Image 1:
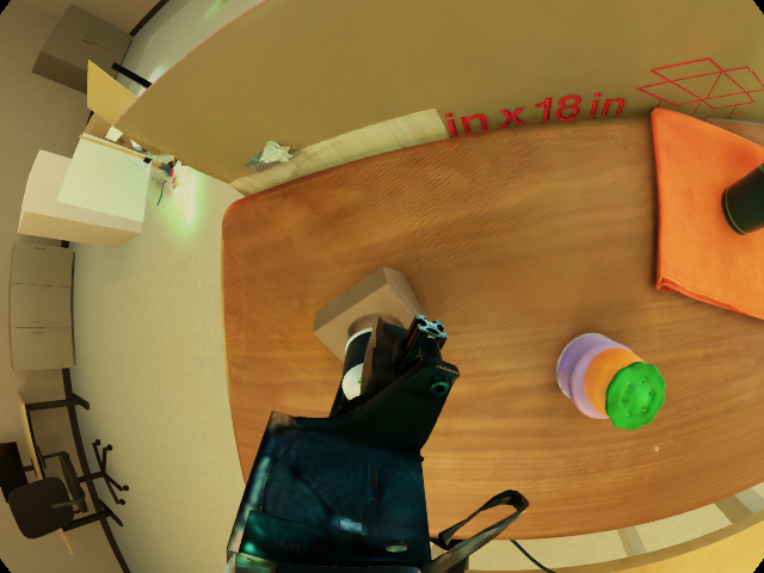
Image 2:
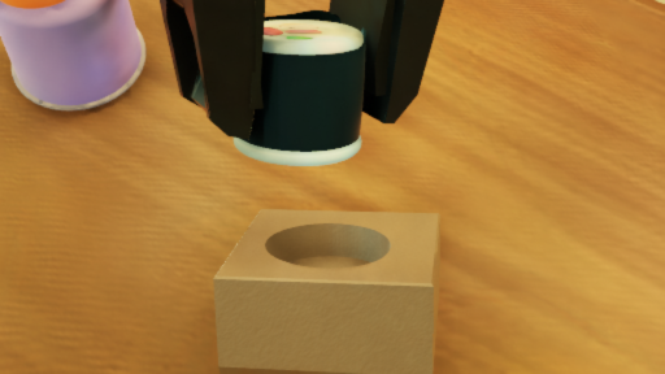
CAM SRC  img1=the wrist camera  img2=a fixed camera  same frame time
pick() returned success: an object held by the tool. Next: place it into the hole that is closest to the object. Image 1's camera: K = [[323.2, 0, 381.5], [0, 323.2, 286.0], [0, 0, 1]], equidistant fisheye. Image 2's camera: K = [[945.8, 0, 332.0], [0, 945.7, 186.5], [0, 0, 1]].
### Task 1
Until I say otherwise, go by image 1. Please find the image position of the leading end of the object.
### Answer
(379, 351)
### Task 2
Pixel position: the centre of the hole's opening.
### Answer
(376, 336)
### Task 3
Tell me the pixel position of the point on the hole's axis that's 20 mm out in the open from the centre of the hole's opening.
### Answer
(379, 356)
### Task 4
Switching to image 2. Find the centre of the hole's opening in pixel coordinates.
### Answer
(328, 244)
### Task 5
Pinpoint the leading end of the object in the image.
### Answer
(297, 147)
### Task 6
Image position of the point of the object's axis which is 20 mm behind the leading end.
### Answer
(298, 69)
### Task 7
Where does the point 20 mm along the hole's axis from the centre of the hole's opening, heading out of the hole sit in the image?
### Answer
(326, 173)
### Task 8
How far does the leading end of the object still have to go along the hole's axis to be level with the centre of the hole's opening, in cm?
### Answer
3.0 cm
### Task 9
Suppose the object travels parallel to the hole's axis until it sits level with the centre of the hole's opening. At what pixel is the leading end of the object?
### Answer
(301, 257)
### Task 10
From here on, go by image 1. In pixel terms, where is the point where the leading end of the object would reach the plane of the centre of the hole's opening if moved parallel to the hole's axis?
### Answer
(374, 320)
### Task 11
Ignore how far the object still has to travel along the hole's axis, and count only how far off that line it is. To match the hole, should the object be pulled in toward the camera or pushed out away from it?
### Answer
Pushed out
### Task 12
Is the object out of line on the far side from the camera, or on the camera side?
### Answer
On the camera side, 12 mm.
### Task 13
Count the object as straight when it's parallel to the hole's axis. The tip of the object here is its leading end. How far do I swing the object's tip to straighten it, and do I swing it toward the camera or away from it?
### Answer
2°, toward the camera
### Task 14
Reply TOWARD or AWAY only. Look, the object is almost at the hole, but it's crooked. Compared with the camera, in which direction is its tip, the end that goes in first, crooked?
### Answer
AWAY
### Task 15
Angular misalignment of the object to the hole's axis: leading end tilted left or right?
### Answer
right
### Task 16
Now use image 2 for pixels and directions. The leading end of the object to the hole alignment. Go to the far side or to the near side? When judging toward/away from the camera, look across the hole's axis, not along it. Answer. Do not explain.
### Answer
far side
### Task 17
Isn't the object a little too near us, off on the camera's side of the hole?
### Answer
Yes
